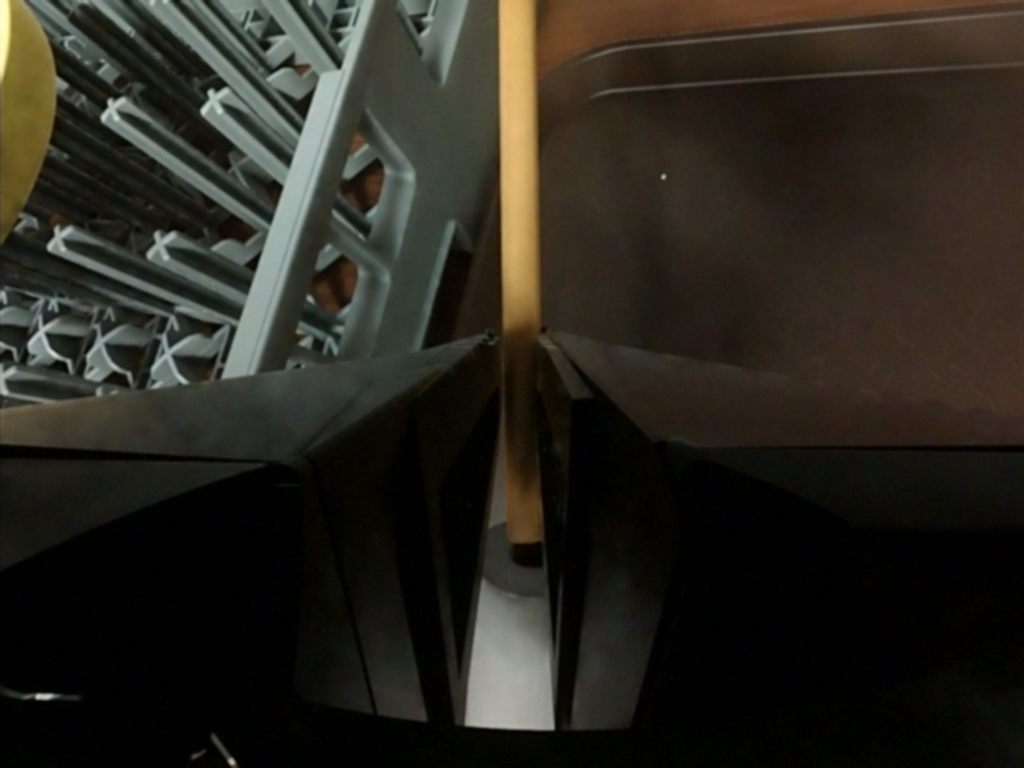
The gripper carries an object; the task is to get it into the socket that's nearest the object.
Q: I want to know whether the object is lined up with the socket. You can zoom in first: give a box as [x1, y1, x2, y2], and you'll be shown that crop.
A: [340, 420, 620, 700]
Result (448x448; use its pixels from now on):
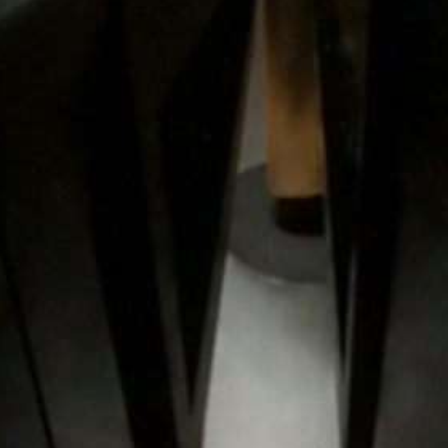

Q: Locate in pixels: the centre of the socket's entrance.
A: (307, 213)

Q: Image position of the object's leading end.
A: (295, 191)

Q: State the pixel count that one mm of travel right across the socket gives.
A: 7.1

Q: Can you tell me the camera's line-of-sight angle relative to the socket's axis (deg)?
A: 52.4°

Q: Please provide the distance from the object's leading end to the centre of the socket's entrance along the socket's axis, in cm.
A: 1.02 cm

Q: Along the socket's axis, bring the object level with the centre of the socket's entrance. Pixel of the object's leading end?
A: (291, 257)

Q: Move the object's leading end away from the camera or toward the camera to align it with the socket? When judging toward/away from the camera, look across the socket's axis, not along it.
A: away

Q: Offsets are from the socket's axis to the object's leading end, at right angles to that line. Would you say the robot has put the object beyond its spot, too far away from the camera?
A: No

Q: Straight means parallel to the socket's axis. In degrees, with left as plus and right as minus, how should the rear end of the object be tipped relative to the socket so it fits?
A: -4.4°

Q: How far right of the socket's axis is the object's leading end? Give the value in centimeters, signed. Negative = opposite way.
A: -0.18

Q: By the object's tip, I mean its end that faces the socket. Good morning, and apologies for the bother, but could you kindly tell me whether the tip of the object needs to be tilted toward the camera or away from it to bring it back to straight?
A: Away

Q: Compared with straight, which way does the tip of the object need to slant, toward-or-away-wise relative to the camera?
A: Away from the camera

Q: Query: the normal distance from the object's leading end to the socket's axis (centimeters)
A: 0.92 cm
